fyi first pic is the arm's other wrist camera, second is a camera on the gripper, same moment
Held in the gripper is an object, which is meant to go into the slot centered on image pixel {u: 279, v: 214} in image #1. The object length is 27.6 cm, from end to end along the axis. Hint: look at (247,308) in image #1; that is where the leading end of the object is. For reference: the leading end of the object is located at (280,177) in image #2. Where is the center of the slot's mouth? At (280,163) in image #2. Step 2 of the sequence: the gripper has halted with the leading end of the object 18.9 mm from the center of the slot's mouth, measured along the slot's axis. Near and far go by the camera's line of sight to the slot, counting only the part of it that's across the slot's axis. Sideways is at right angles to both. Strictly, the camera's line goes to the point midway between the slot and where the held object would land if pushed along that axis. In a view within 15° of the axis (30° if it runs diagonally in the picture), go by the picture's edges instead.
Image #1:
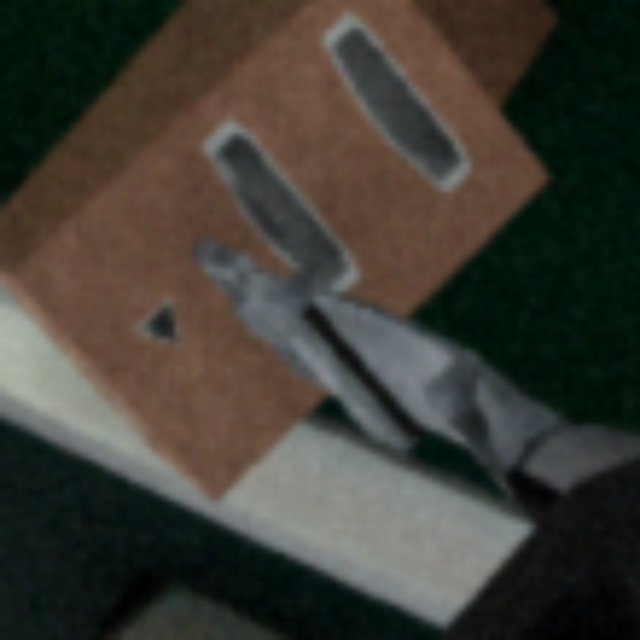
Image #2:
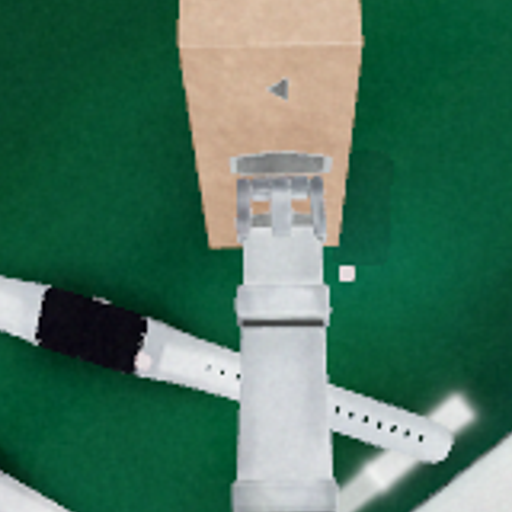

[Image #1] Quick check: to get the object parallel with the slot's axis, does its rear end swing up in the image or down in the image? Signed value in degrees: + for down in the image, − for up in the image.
-1
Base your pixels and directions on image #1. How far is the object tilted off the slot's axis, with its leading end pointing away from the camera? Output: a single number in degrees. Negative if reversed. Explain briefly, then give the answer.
Leading end at (247,308)
50 mm back along its center line: (407,391)
If it were straight, that would be at (399,377)
The difference has a component of 11.9 px away from the camera
At about 9.58 px/mm, that's 11.9 / 9.58 = 1.2 mm
Its rear end leans asin(1.2 / 50) = 1° that way, so its leading end points toward the camera
So: -1
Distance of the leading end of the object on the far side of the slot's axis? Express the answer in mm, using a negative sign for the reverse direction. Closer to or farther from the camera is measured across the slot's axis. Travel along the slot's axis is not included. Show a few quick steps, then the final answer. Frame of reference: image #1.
Image #1: leading end at (247,308), slot at (279,214)
Image #2: leading end at (280,177), slot at (280,163)
Let g be the gap along the axis, d the offset away from image #1's camera, and s the offset downward in image #1
s ≈ 12.3 mm
In image #1 it looks -0.5 mm out along the axis: 0.32 g + 0.95 d - 0.07 s = -0.5
In image #2 it looks 3.0 mm out along the axis: 0.69 g + 0.32 d - 0.65 s = 3.0
Solving: g = 18.7 mm, d = -5.9 mm
So: -5.9
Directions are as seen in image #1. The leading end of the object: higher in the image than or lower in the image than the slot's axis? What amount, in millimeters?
12.3 mm lower
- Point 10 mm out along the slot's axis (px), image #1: (304,221)
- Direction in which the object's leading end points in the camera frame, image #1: [-0.46, -0.07, 0.88]
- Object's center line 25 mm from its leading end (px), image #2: (279,265)
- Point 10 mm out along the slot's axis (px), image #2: (281,193)
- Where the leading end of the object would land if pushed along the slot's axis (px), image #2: (278,116)
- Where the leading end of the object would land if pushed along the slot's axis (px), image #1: (204,288)
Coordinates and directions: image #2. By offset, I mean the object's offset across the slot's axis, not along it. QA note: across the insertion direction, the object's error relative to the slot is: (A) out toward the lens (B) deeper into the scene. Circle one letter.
A
